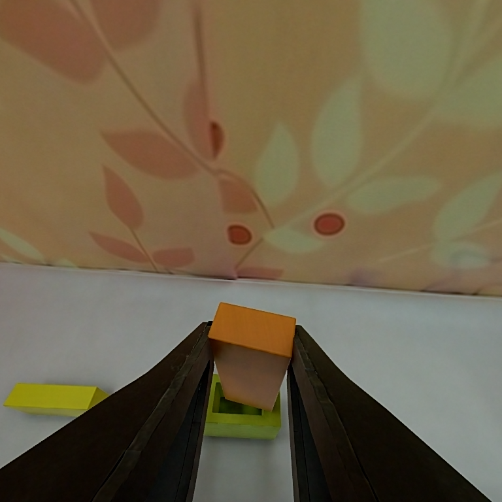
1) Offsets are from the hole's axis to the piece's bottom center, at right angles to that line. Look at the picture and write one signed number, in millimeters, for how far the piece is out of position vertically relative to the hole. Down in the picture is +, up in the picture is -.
-3 mm
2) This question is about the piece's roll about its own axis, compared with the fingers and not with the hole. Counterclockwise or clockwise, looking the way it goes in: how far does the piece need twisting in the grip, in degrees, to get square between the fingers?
counterclockwise, 10 degrees
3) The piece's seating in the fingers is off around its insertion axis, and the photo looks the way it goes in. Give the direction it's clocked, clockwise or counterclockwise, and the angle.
clockwise, 10°
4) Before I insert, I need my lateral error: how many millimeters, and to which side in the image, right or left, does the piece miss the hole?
7 mm, right
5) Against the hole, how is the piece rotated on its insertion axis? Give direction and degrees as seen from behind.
Clockwise 11°
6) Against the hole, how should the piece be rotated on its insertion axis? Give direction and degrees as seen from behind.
Anticlockwise 11°
